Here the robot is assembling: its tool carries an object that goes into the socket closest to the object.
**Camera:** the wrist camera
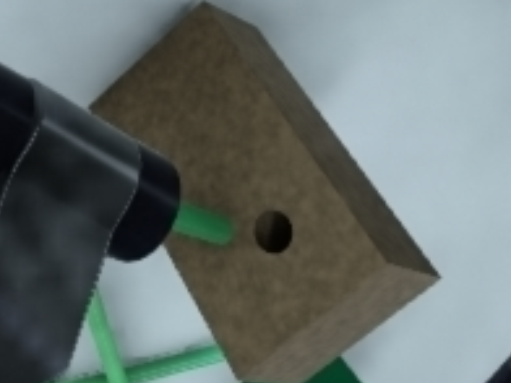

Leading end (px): (221, 229)
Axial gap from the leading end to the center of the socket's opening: 9.9 mm
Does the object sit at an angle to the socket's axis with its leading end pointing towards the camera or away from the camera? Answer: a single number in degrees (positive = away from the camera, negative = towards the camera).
-1
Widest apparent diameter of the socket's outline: 45 px
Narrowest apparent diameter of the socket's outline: 38 px
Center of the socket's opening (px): (273, 231)
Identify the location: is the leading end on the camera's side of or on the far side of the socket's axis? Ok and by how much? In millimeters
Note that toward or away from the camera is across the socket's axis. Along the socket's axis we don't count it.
9.3 mm to the far side
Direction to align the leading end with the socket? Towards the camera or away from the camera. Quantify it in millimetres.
9.3 mm towards
